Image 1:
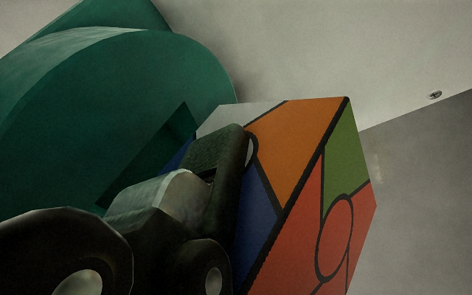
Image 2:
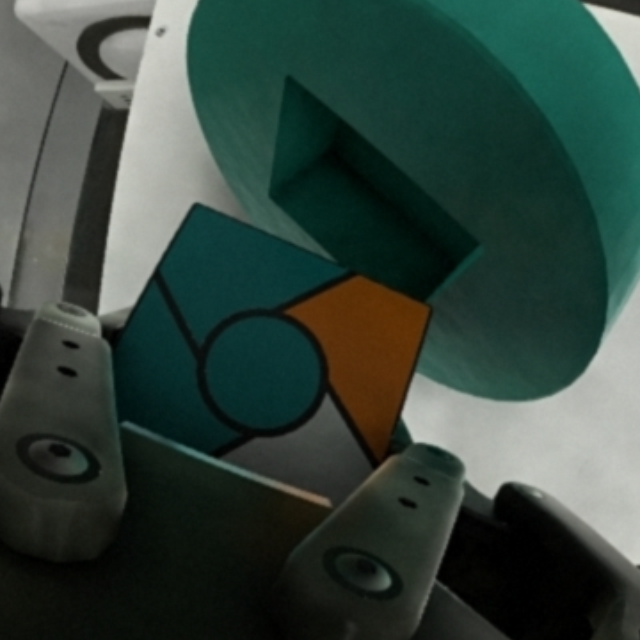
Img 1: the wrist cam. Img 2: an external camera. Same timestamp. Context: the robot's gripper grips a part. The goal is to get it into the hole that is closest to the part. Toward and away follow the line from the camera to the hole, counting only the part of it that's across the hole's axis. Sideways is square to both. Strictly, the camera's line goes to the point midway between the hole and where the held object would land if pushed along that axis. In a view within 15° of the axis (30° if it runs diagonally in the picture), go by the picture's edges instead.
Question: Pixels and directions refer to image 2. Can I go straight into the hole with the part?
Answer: No. Swing the part's rear end 21° toward the top of the picture and 9° away from the viewer, pivoting on its leading end. Move the part 0.59 cm toward the top of the picture and 0.32 cm toward the viewer. Then guide it straight in.
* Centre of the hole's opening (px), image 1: (174, 179)
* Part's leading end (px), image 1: (216, 187)
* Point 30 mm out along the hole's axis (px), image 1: (218, 201)
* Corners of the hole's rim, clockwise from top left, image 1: (184, 100), (217, 164), (165, 245), (88, 210)
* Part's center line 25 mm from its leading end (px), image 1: (253, 203)
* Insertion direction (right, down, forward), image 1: [-0.86, -0.29, 0.43]
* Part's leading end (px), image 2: (293, 300)
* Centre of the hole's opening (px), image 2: (354, 216)
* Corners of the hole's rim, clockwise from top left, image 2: (286, 72), (486, 249), (402, 325), (268, 196)
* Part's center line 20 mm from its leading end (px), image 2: (264, 368)
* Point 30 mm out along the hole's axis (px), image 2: (275, 285)
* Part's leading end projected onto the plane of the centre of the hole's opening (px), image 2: (364, 235)
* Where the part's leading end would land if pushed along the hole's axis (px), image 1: (174, 169)
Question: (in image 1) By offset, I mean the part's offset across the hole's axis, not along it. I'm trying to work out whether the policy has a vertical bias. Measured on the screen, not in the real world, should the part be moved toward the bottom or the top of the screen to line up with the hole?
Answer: Bottom
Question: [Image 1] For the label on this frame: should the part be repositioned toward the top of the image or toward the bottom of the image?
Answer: Bottom
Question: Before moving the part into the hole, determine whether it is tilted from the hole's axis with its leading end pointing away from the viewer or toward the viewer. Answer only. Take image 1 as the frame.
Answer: Away
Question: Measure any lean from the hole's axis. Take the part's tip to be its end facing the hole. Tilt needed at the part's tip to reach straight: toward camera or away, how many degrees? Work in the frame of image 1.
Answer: Toward, 23°
